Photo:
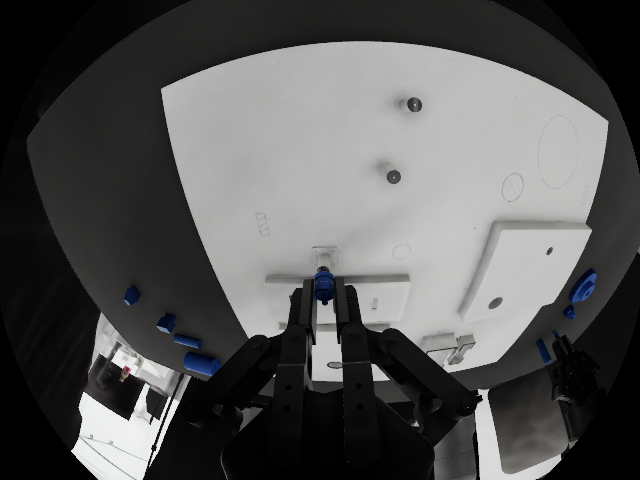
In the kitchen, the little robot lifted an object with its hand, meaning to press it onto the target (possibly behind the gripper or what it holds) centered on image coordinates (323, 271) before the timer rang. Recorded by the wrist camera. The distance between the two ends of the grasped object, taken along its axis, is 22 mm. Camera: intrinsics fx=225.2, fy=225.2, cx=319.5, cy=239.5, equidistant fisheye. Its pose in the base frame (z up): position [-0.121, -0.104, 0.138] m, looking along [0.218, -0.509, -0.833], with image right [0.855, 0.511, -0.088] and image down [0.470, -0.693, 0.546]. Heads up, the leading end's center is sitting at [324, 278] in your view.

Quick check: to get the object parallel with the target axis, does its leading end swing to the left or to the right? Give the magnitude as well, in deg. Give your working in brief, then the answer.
Leading end at [324, 278]
20 mm back along its center line: [324, 301]
If it were straight, that would be at [321, 300]
The difference has a component of 2.9 px to the right
At about 1.62 px/mm, that's 2.9 / 1.62 = 1.8 mm
Its rear end leans asin(1.8 / 20) = 5° that way, so its leading end points to the left
Final answer: right, 5 degrees
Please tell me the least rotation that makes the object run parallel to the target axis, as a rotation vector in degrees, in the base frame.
[0, -6, 0]
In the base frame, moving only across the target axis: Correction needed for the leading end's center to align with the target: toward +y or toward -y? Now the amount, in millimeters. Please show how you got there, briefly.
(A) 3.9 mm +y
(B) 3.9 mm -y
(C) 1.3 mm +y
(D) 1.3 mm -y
Move to the right ≈ -1.0 mm, along [0.89, 0.45, 0.00]
Move further from the camera ≈ -4.9 mm, along [0.45, -0.89, 0.00]
y: -1.0 × 0.45 + -4.9 × -0.89 = 3.9 mm
Final answer: A
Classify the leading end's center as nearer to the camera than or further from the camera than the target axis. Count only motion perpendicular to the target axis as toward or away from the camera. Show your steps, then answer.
Leading end at [324, 278], target at [323, 271]
Gap along the axis ≈ 1.6 mm
Pushed straight on, it lands at [324, 276]
Its miss has a component of 5.3 px further from the camera
Scale that way ≈ 1.09 px/mm
Offset = 5.3 / 1.09 = 4.9 mm
Final answer: further
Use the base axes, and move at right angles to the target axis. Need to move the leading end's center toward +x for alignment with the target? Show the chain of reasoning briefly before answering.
Move to the right ≈ -1.0 mm, along [0.89, 0.45, 0.00]
Move further from the camera ≈ -4.9 mm, along [0.45, -0.89, 0.00]
x: -1.0 × 0.89 + -4.9 × 0.45 = -3.1 mm
Final answer: no
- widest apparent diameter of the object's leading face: 21 px
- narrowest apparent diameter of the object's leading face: 15 px
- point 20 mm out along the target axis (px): [320, 292]
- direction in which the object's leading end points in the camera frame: [0.00, -0.59, 0.81]
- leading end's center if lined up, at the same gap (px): [323, 272]
